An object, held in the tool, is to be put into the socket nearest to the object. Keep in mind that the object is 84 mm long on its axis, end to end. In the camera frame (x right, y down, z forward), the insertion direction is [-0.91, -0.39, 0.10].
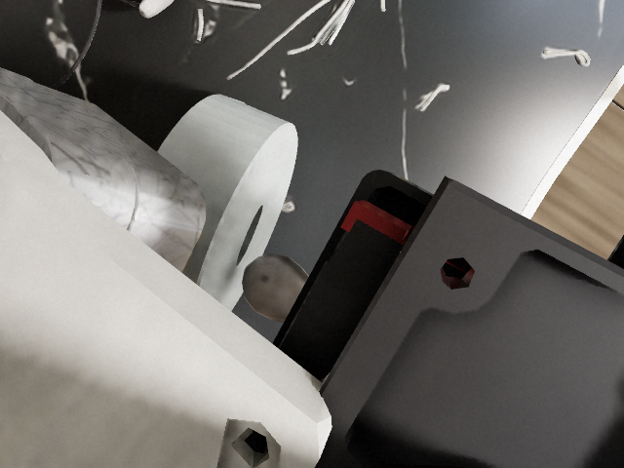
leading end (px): [247, 268]
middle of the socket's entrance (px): [249, 235]
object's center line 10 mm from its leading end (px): [275, 287]
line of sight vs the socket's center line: 78°
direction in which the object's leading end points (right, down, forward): [-0.80, -0.50, 0.32]
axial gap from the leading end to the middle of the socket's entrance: 3 mm
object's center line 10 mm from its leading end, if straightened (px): [279, 282]
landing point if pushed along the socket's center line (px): [236, 263]

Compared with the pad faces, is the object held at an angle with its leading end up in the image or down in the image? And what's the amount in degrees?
0°

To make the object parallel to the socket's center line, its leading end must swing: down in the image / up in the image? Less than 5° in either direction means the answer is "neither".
down

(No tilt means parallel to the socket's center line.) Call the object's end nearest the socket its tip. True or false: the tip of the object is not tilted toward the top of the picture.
False

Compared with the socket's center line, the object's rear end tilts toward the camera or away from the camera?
toward

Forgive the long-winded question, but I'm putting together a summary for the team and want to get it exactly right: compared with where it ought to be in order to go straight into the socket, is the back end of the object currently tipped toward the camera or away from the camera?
Toward
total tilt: 15°
